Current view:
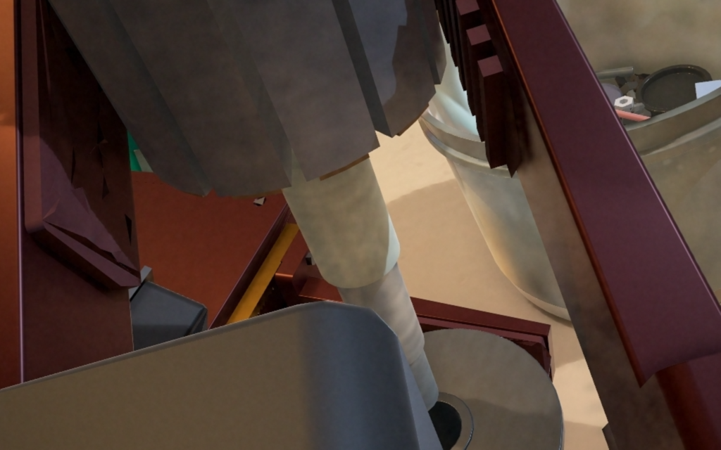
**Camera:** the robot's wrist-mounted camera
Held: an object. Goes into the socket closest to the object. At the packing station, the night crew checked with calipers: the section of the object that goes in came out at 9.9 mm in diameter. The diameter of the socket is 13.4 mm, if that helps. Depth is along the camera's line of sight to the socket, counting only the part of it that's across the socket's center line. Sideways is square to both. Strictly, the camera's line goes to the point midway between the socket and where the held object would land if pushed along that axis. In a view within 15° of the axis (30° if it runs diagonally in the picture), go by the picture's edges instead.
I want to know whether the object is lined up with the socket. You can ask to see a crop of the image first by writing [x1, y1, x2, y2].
[350, 290, 510, 450]
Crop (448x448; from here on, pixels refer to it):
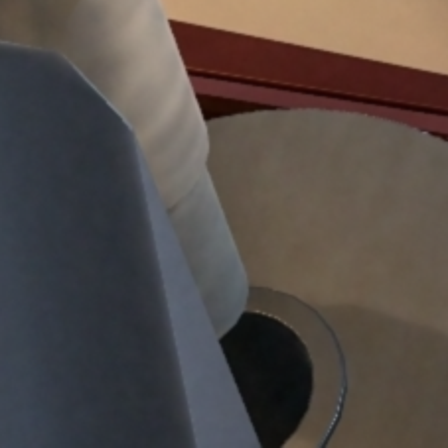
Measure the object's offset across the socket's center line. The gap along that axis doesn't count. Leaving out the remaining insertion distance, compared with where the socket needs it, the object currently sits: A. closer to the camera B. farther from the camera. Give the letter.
B
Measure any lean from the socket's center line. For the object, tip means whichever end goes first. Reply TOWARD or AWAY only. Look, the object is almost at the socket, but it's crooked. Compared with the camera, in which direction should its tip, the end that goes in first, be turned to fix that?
TOWARD
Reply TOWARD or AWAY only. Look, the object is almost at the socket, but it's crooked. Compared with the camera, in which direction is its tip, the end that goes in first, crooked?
AWAY
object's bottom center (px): (188, 302)
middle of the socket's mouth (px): (224, 390)
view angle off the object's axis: 36 degrees
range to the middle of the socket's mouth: 15.6 cm
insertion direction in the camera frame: [0.38, 0.71, 0.59]
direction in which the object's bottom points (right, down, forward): [0.28, 0.72, 0.64]
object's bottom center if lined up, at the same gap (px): (213, 372)
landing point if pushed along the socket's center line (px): (198, 320)
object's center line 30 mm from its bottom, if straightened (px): (45, 57)
